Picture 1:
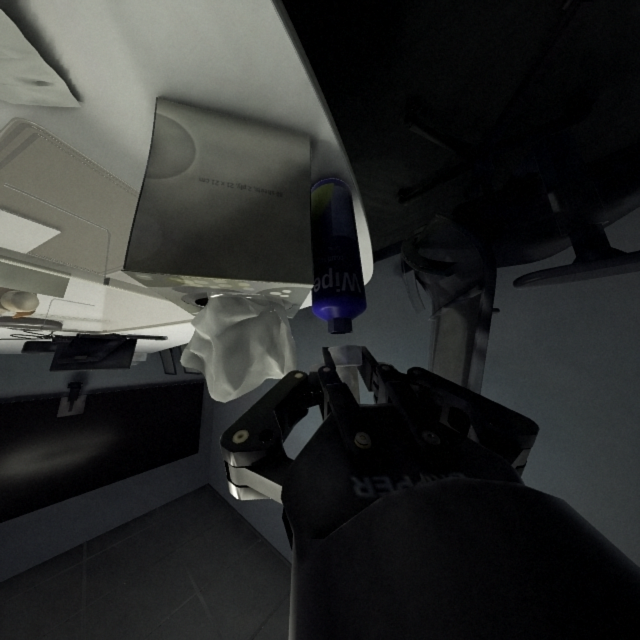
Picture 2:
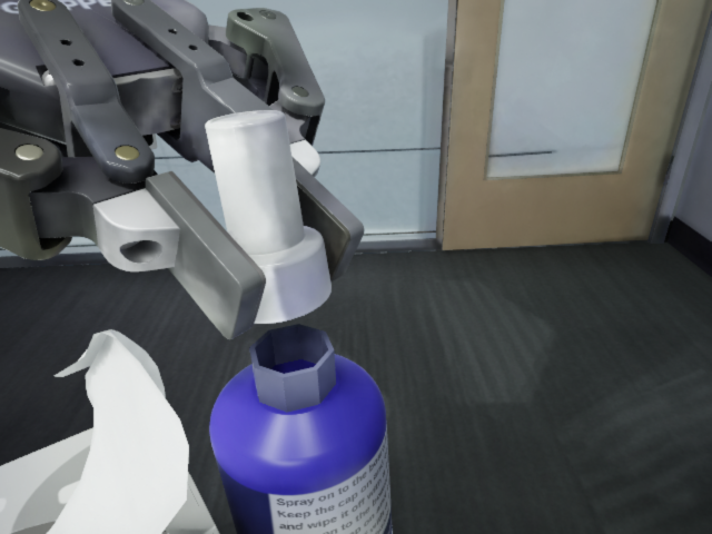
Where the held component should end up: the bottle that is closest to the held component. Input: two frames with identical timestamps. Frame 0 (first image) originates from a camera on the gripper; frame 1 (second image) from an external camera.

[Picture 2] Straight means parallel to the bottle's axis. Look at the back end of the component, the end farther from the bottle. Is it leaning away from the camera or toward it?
Away
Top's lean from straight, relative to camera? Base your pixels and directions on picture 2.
4° away from the camera.
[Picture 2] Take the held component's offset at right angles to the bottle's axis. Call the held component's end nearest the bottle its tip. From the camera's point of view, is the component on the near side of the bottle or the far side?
The far side.
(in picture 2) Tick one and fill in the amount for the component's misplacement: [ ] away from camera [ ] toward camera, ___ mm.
Away from camera, 5.2 mm
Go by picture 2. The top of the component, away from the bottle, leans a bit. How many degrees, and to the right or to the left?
3° to the left
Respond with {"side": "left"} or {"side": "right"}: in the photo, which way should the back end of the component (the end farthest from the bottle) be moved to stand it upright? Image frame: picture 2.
{"side": "right"}
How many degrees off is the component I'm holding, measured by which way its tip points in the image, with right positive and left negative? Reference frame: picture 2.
3°
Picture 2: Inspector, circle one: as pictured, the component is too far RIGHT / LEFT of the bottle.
Left
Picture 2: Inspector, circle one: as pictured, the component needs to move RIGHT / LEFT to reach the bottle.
Right
